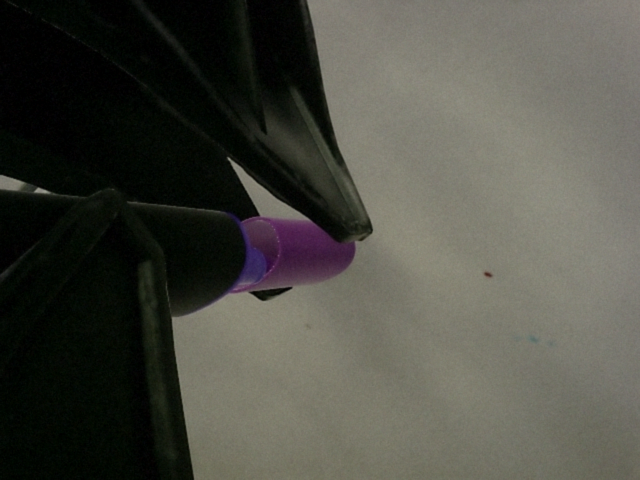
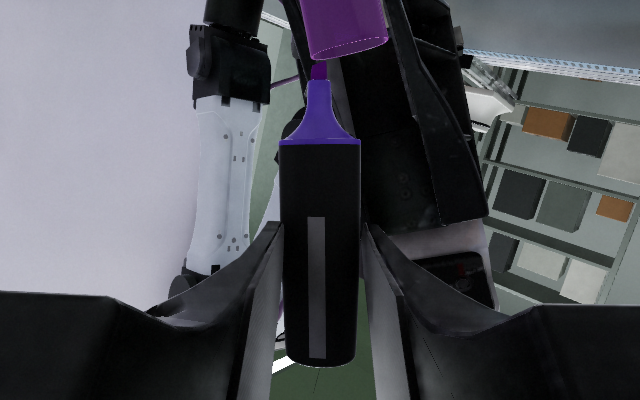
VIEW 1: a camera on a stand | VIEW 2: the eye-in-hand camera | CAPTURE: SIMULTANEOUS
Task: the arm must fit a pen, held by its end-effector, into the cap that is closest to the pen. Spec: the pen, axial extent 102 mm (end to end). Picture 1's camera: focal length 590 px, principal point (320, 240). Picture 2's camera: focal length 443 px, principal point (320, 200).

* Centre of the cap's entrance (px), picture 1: (242, 256)
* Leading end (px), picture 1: (268, 266)
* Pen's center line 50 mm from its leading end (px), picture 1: (90, 264)
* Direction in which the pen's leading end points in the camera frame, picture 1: [0.48, 0.04, 0.88]
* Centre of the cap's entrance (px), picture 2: (349, 48)
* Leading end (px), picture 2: (319, 61)
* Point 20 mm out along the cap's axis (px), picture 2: (361, 106)
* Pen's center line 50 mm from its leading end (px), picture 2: (320, 212)
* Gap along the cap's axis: 3.0 mm
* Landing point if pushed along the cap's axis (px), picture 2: (317, 52)
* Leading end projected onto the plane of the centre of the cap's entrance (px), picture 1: (278, 265)
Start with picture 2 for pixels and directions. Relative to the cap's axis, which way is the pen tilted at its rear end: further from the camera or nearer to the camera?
Nearer
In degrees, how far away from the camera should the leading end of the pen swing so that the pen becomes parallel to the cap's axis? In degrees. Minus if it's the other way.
-1.8
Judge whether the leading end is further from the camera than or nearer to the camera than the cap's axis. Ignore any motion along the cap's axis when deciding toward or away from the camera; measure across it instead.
Nearer
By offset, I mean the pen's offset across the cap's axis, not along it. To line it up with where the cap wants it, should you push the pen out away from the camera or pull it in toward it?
Push out
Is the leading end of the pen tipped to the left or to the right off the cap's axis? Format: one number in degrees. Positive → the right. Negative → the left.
+11.9
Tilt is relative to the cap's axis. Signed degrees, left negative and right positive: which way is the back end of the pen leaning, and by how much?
-11.9°
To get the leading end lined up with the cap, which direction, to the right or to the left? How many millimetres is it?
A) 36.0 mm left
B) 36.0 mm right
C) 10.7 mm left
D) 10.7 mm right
D
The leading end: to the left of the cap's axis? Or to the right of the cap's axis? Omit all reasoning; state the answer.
Left
